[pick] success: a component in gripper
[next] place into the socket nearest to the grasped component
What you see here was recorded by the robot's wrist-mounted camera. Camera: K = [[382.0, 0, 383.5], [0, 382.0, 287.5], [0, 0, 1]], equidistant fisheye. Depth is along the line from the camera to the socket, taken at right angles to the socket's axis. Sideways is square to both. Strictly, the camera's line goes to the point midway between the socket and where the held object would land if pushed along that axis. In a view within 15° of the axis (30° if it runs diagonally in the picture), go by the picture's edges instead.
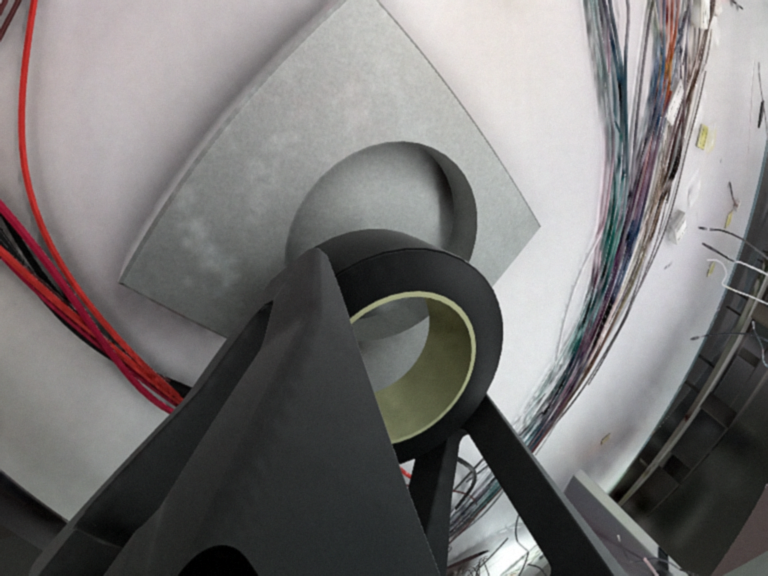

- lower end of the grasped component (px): (367, 336)
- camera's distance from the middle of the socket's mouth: 10.7 cm
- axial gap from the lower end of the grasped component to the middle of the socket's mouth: 12.5 mm
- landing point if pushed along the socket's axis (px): (349, 312)

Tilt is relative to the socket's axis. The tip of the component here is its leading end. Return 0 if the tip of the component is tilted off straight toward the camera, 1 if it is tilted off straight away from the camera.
1

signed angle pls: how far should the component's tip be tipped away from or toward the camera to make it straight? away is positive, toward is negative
-10.2°

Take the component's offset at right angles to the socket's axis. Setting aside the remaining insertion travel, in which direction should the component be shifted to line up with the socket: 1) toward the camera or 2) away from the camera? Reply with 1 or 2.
1
